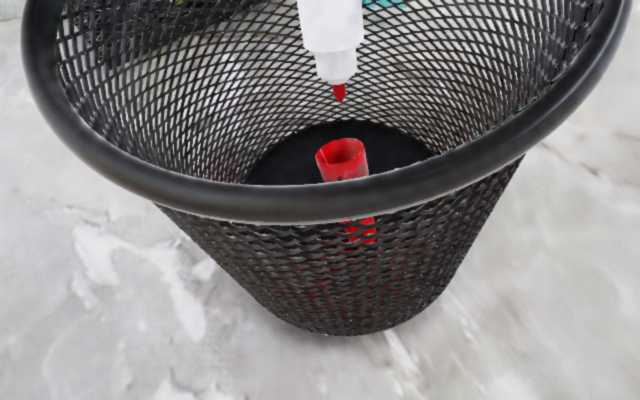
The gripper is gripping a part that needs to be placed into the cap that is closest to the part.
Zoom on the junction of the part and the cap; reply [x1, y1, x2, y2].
[220, 0, 470, 250]
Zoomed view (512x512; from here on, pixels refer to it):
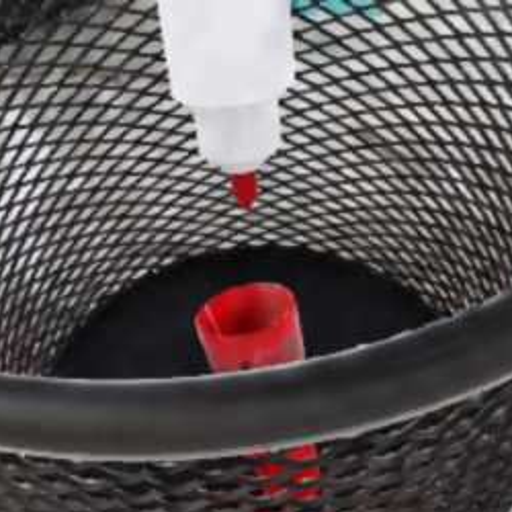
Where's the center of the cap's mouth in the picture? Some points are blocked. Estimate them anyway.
[244, 309]
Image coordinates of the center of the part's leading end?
[247, 208]
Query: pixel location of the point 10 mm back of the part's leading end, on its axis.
[238, 129]
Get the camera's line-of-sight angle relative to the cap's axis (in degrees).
60
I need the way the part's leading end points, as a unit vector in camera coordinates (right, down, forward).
[0.14, 0.77, 0.62]
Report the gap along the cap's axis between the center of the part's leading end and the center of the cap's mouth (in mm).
15.8
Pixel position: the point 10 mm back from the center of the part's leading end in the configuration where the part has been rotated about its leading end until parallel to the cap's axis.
[227, 130]
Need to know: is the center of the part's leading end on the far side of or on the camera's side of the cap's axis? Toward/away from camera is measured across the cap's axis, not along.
Camera's side
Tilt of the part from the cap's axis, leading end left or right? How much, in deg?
7 degrees left
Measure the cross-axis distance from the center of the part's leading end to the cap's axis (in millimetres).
5.2
